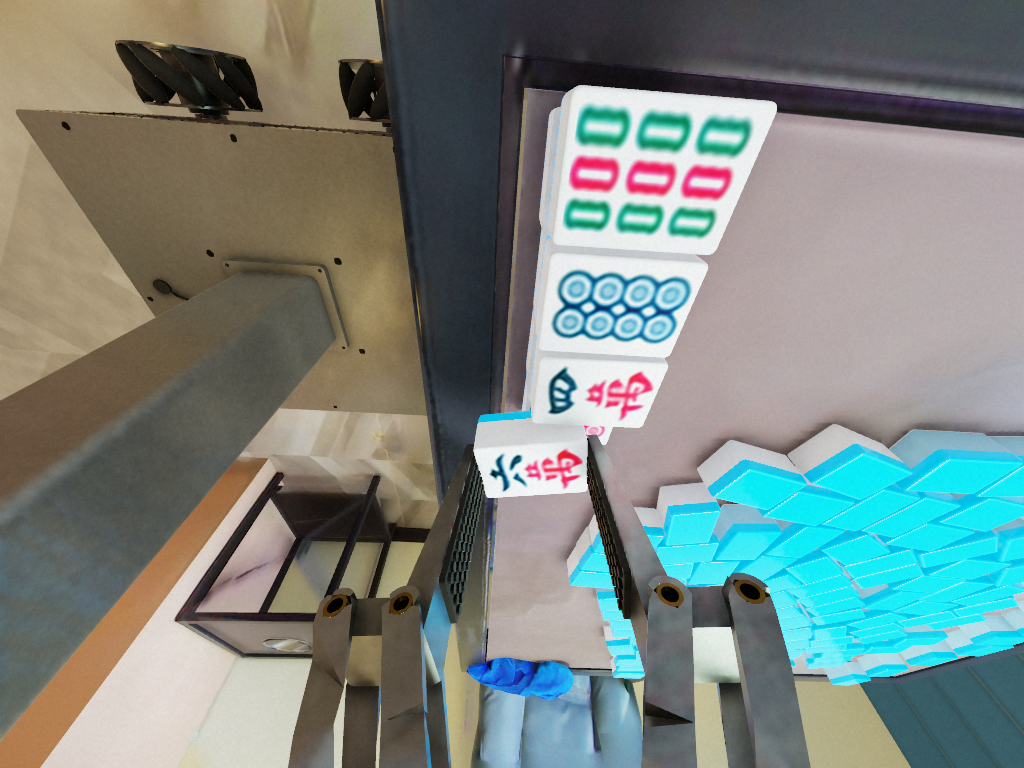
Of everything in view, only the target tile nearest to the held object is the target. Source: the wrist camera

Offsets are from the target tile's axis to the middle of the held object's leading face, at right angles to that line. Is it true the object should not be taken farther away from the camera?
No
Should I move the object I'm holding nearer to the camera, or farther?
I should move it farther.
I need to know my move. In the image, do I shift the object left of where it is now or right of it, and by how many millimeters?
Right of it, 21.6 mm
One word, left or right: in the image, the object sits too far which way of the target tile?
left
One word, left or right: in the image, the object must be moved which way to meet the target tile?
right
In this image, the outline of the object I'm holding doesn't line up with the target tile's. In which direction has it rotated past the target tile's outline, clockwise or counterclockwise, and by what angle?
Counterclockwise, 12°.
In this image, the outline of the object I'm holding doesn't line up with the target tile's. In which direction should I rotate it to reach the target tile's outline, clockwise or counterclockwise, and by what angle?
Clockwise, 12°.
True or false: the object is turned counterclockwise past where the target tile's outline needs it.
True
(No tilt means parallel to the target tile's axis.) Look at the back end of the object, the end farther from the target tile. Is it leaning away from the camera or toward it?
Toward it
